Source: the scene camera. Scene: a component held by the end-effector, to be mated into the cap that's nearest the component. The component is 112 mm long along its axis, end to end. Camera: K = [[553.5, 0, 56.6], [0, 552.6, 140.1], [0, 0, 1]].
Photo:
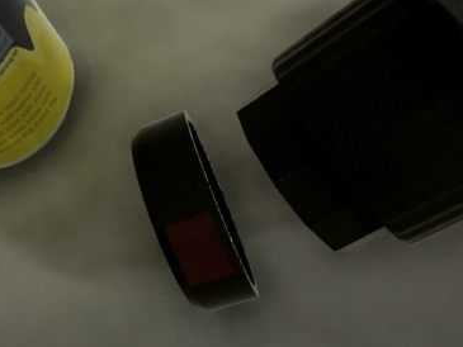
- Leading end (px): (290, 175)
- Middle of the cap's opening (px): (220, 200)
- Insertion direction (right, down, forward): [-0.89, 0.36, 0.27]
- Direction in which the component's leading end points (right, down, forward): [-0.69, 0.55, 0.46]
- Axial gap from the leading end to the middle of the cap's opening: 14.8 mm
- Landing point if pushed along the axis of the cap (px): (220, 199)
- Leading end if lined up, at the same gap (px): (291, 176)
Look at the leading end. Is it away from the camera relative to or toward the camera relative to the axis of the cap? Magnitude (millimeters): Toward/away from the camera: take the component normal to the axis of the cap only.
Hard to tell from this view: probably between 9.0 mm toward and 14.0 mm away. A closer look or another angle would help.
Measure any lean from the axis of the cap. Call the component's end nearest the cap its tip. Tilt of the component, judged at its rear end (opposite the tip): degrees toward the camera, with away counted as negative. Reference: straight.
15°
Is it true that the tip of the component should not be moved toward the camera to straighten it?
No
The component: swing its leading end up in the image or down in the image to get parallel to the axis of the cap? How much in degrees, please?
Up, 12°
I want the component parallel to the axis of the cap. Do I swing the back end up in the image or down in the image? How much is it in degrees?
Down, 12°
